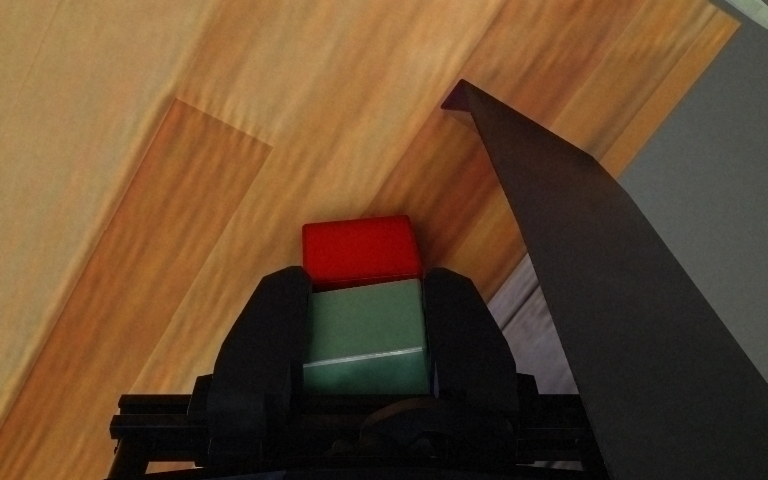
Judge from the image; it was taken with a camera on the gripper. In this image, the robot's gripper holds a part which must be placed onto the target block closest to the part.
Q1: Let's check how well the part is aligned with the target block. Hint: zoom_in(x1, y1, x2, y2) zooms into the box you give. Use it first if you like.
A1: zoom_in(230, 190, 480, 440)
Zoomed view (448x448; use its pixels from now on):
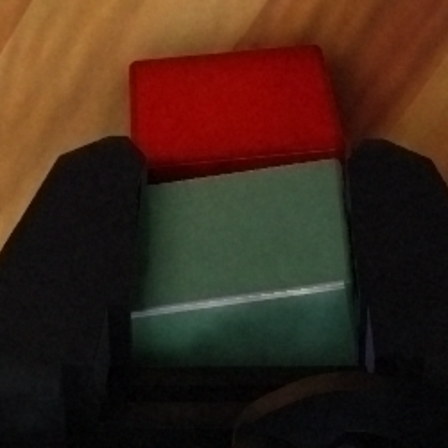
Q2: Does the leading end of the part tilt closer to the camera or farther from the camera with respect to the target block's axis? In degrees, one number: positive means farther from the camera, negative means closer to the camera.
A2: 3
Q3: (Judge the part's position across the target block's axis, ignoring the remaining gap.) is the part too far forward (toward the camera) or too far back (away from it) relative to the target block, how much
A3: too far forward, 4.1 mm
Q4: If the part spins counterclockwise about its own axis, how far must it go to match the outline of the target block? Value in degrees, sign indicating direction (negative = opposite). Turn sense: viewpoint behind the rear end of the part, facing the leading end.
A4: -6
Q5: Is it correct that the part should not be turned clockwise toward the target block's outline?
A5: No
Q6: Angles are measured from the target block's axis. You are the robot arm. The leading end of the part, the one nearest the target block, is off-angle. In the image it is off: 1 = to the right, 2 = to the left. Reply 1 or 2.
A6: 1
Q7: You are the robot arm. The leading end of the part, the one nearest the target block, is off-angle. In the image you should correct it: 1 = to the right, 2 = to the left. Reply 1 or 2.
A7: 2
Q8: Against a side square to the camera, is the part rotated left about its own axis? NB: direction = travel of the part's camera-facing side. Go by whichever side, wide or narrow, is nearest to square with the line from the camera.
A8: yes
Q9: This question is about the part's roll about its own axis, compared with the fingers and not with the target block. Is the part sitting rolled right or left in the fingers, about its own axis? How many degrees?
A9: 9° left
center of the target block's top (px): [245, 239]
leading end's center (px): [248, 261]
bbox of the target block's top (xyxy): [130, 143, 352, 330]
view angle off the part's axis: 35°
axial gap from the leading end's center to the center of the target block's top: 10.6 mm
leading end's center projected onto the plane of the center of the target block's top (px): [242, 216]
